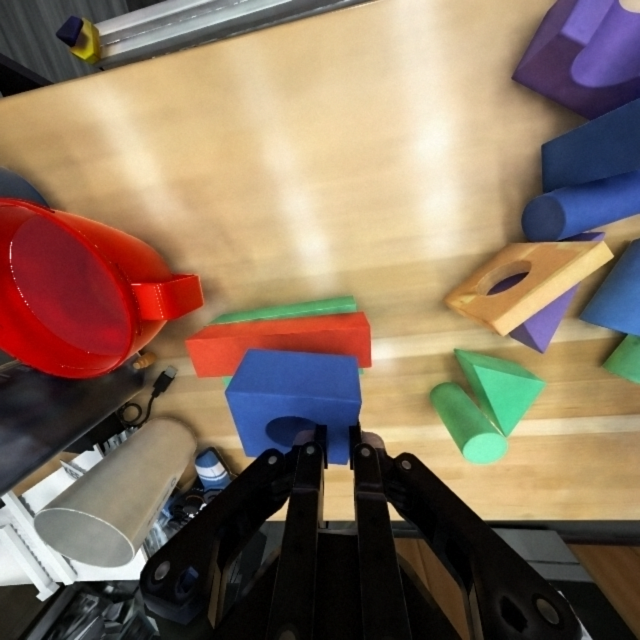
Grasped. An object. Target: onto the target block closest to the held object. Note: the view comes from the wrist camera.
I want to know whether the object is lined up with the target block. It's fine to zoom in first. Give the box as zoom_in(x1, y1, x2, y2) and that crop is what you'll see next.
zoom_in(100, 190, 480, 570)
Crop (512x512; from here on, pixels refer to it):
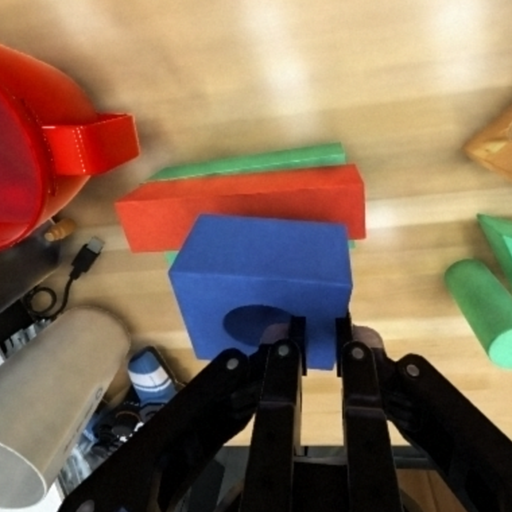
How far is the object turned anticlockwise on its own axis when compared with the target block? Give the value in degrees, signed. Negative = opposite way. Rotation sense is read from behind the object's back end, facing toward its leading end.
-10
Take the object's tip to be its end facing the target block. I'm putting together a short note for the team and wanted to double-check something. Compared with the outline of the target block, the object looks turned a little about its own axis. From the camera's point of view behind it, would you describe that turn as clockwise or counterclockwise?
Clockwise
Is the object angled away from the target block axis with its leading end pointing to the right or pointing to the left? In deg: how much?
left, 4°
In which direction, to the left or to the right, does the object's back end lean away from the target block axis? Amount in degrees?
right, 4°
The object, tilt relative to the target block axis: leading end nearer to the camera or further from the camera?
nearer
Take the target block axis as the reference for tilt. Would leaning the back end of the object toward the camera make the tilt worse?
No
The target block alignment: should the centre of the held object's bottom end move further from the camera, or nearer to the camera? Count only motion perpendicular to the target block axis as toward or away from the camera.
nearer
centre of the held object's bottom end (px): [273, 265]
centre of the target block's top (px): [238, 222]
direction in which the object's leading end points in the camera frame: [0.06, -0.55, 0.83]
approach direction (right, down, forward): [0.06, -0.34, 0.94]
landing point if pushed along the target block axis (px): [275, 253]
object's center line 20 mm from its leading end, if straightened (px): [267, 290]
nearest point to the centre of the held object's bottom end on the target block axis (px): [233, 232]
